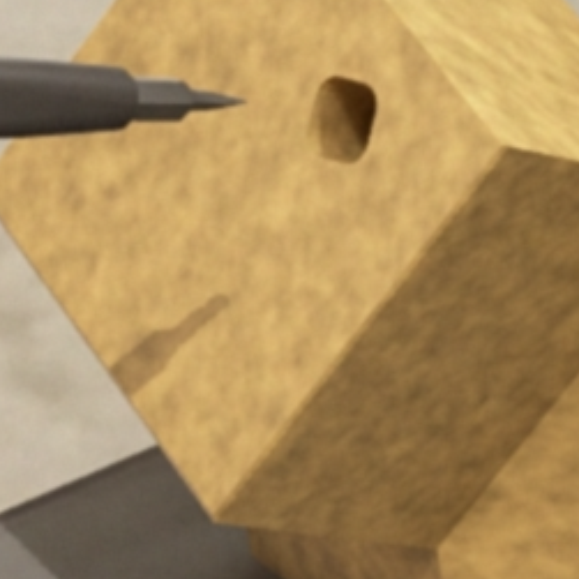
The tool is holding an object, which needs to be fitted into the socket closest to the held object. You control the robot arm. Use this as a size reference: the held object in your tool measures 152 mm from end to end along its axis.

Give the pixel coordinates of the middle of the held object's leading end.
(240, 100)
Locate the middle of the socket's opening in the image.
(341, 120)
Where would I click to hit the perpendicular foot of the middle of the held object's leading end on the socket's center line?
(157, 80)
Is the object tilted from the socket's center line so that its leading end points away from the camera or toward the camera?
toward
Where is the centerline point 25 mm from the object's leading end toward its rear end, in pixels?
(32, 97)
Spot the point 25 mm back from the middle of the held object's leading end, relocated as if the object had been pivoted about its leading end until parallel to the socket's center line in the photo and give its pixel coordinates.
(63, 63)
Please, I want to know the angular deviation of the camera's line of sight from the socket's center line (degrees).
41°
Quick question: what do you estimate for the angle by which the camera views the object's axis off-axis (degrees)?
51°
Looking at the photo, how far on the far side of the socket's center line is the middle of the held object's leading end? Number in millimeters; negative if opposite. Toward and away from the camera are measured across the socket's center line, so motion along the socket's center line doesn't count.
-11.3
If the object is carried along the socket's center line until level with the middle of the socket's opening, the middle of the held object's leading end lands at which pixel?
(423, 139)
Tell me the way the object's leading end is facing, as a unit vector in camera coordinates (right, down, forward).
[0.76, 0.00, 0.64]
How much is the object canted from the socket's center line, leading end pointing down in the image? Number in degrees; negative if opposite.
-8
